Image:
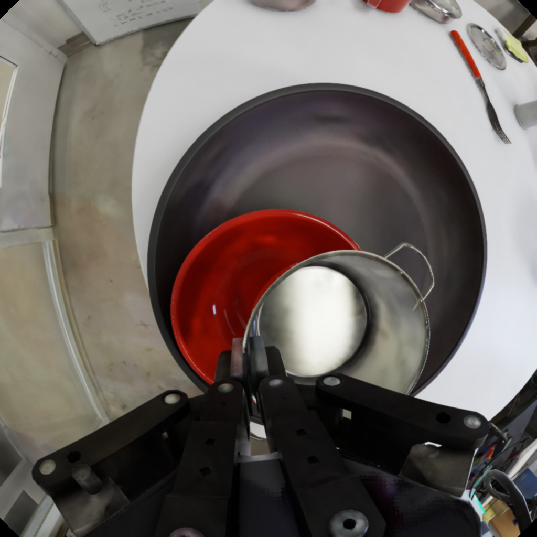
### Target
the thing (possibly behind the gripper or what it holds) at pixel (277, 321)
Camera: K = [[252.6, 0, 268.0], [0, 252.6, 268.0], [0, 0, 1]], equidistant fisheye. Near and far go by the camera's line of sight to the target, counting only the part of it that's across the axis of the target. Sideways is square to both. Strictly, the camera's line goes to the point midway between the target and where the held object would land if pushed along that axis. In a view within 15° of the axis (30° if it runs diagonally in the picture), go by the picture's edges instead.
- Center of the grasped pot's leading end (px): x=314, y=324
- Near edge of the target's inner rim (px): x=237, y=223
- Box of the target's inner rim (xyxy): [176, 215, 371, 399]
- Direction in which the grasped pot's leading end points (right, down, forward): [-0.04, 0.00, 1.00]
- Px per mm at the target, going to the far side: 1.2
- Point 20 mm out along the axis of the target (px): x=279, y=332
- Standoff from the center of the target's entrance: 11.7 mm
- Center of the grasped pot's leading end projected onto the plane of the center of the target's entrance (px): x=311, y=318
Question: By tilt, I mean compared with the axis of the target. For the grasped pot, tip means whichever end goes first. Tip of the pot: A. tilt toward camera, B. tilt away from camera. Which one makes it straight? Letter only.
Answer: A
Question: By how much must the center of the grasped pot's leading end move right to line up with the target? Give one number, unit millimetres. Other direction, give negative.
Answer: -24.2
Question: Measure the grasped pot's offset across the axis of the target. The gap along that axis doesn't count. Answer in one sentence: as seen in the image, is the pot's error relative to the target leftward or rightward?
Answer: Its error is rightward.
